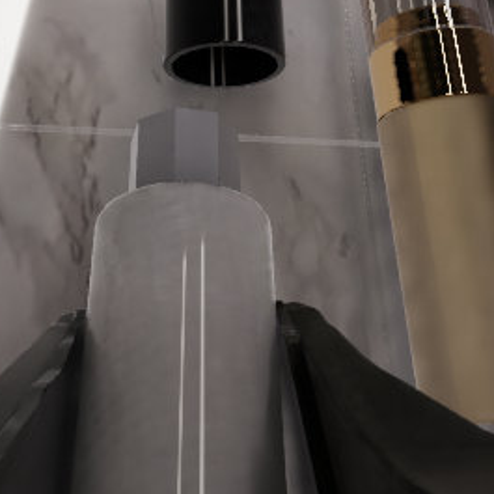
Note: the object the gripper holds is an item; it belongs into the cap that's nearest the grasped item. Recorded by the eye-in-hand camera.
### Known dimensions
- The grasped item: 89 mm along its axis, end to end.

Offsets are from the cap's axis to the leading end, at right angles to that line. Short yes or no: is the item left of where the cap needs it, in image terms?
Yes
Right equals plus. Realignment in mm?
9 mm
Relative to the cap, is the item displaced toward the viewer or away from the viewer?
Toward the viewer
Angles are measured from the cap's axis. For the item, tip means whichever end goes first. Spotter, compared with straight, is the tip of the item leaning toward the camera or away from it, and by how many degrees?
Away from the camera, 14.8°
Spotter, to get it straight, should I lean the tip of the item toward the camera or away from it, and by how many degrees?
Toward the camera, 14.8°
